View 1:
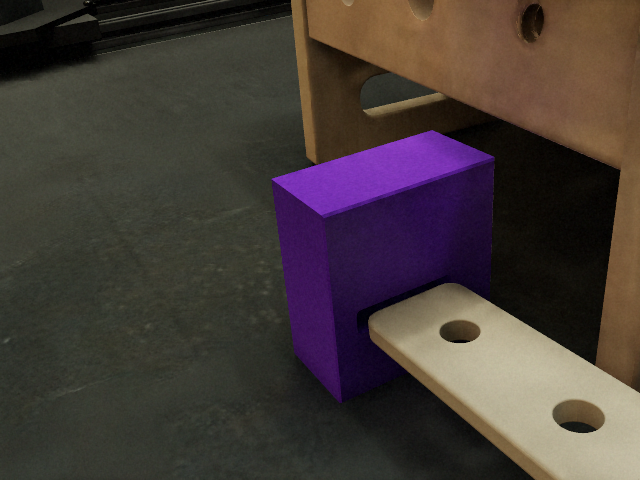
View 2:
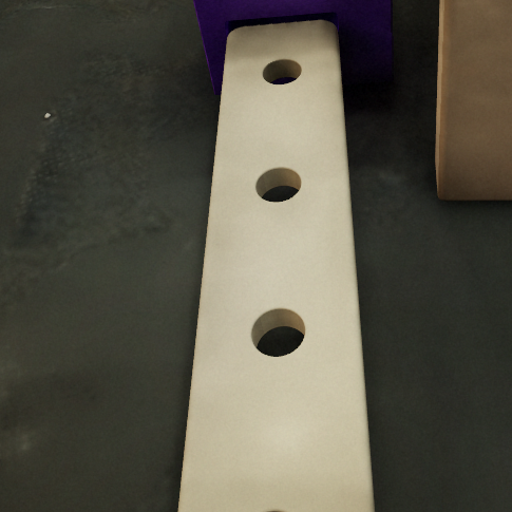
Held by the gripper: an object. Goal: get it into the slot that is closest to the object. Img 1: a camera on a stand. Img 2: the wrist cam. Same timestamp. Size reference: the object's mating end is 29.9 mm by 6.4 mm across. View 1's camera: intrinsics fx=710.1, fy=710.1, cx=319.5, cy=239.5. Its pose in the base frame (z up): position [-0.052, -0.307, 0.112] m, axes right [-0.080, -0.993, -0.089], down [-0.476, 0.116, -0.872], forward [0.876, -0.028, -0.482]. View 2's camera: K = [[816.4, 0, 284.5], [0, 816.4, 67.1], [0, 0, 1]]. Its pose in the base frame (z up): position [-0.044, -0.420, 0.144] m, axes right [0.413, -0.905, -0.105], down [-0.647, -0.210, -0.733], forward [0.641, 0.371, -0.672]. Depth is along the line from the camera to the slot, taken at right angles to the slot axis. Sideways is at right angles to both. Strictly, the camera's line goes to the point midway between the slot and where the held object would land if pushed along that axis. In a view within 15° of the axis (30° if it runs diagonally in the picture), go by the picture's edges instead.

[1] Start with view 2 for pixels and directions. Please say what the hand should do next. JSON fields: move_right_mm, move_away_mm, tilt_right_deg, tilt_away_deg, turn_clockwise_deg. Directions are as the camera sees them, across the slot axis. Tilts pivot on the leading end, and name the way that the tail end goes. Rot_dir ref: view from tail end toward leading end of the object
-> {"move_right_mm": 0.0, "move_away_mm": -0.3, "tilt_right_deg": 1, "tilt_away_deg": 3, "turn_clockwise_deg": 1}
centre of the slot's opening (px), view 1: (405, 303)
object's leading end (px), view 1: (407, 306)
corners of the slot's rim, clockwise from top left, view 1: (356, 312), (451, 273), (451, 296), (358, 335)
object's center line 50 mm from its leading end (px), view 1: (544, 403)
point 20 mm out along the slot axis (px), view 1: (452, 340)
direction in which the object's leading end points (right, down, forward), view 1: [-0.48, -0.34, 0.81]
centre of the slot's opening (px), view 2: (281, 27)
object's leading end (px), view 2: (281, 30)
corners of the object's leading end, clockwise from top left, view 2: (231, 25), (329, 15), (331, 34), (235, 43)
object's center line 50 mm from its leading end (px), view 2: (279, 163)
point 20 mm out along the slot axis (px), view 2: (281, 77)
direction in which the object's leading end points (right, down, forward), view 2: [0.01, -0.64, 0.77]
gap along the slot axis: 1 mm
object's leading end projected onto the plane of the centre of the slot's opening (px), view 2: (281, 27)
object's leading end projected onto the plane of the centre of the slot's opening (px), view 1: (405, 304)
